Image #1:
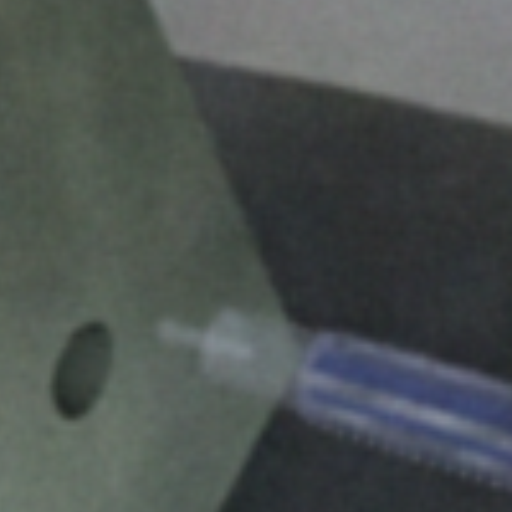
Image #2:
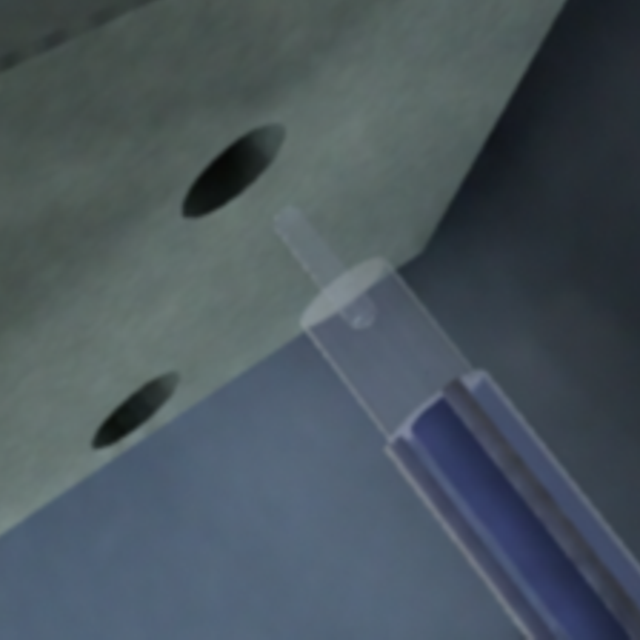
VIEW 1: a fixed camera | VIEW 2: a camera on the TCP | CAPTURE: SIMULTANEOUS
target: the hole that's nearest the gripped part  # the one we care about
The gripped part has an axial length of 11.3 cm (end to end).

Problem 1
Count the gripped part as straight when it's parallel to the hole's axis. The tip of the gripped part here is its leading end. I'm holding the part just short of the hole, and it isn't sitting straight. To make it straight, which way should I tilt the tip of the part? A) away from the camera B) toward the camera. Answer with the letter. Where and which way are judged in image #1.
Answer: B

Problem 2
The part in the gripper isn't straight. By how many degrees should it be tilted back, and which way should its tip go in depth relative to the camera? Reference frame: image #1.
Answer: 4°, tip toward the camera

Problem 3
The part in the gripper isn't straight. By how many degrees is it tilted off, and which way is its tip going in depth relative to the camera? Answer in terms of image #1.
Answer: 4°, tip away from the camera

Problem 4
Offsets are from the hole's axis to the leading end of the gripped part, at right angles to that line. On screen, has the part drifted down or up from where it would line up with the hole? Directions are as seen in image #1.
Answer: Up

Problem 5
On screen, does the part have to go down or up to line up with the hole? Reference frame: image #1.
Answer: Down
